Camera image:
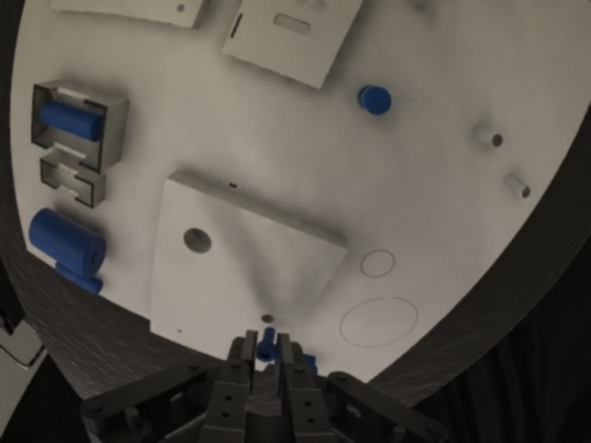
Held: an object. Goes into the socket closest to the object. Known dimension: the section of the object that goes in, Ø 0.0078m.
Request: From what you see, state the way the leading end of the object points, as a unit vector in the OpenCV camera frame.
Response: [0.03, -0.18, 0.98]

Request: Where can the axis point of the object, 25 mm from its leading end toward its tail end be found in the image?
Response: (265, 353)

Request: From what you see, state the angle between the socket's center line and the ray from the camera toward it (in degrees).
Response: 51 degrees

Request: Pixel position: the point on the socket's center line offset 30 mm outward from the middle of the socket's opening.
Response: (261, 356)

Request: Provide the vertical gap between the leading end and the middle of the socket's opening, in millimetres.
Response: 5.3 mm

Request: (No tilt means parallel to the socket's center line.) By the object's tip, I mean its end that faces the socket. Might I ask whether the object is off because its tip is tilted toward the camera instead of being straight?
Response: No

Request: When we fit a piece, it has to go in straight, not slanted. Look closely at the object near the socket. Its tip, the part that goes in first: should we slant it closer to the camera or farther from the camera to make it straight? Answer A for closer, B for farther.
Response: A

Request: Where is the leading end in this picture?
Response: (270, 331)

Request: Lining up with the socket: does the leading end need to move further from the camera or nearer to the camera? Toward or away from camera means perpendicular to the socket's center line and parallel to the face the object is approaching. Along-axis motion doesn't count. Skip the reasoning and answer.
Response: nearer

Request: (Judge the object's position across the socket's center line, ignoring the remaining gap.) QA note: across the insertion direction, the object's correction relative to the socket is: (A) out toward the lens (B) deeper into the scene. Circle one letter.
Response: A

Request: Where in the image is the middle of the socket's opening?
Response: (267, 319)

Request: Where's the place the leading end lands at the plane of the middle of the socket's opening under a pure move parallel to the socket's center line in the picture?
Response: (270, 325)

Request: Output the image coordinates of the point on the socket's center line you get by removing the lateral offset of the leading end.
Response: (266, 325)
